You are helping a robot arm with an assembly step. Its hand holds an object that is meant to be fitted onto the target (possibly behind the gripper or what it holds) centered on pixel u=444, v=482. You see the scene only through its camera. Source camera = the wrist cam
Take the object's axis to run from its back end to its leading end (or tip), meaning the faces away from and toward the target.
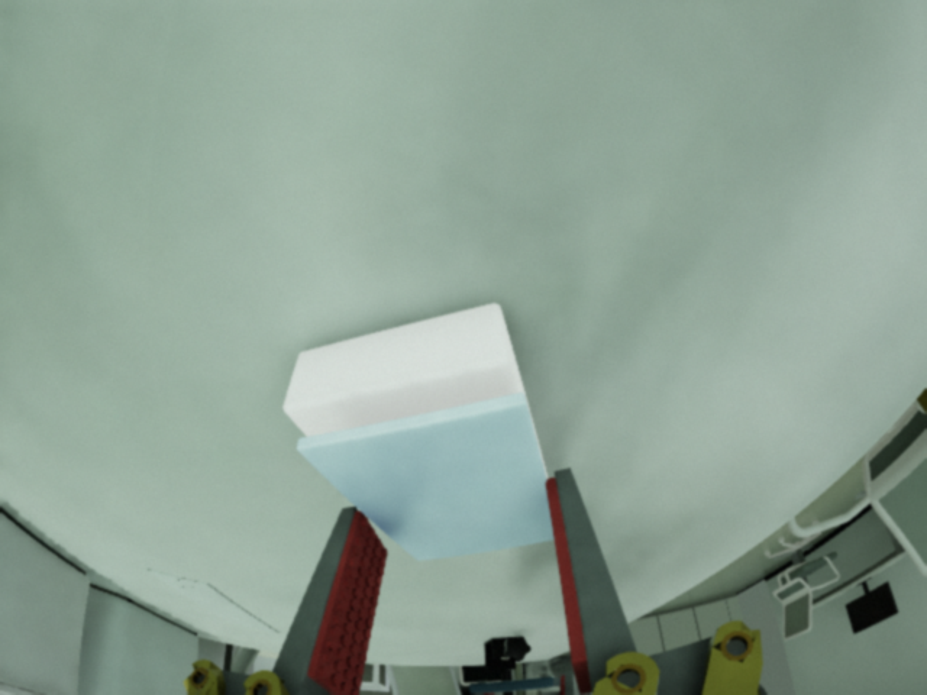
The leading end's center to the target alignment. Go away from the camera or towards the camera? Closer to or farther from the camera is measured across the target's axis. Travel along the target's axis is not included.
away
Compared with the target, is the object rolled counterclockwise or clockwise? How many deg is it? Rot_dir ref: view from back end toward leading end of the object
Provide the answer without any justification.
0°
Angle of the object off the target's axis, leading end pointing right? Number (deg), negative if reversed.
-1
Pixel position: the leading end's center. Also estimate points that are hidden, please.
(454, 497)
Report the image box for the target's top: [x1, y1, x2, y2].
[278, 359, 555, 543]
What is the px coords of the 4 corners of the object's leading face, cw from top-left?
(297, 437), (523, 389), (559, 530), (417, 553)
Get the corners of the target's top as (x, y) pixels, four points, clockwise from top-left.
(278, 409), (508, 359), (555, 522), (411, 543)
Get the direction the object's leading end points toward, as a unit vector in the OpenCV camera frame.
[-0.06, -0.69, 0.73]
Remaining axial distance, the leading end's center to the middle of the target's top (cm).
1.43 cm
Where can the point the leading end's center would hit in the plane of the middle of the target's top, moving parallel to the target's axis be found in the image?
(453, 457)
